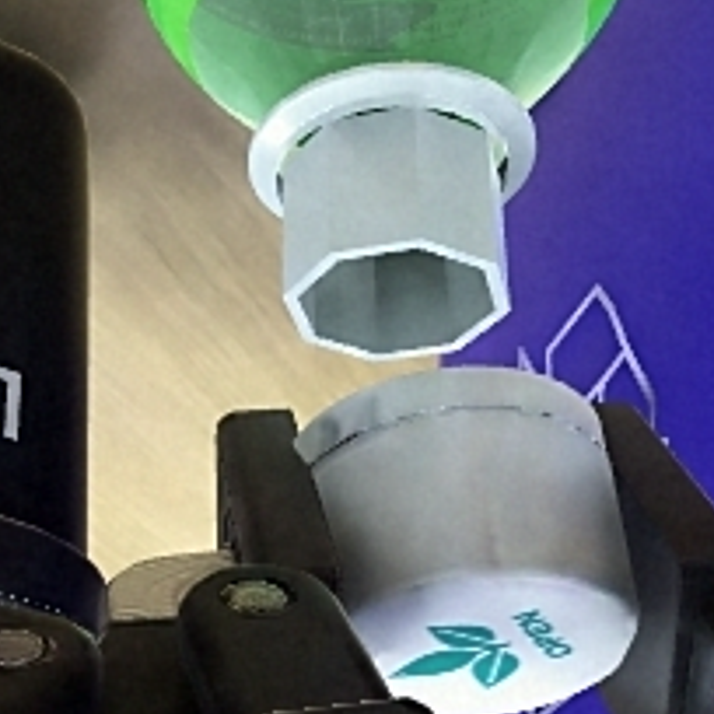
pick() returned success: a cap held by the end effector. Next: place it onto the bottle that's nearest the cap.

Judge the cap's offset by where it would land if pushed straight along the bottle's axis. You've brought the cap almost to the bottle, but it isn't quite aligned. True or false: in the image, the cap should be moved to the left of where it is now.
True
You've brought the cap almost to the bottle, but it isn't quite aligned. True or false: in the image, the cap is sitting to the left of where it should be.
False
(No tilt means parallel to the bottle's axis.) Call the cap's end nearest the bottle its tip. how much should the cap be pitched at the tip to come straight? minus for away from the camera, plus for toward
+5°
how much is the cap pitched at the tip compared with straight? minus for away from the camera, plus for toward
-5°
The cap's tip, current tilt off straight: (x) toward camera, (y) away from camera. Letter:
y
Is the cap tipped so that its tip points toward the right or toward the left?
Its tip points toward the left.
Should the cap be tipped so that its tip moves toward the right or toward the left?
Its tip should move toward the right.
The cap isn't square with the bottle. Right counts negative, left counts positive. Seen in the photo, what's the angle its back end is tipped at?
-5°
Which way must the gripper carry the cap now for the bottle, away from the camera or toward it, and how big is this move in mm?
Away from the camera, 13.1 mm.
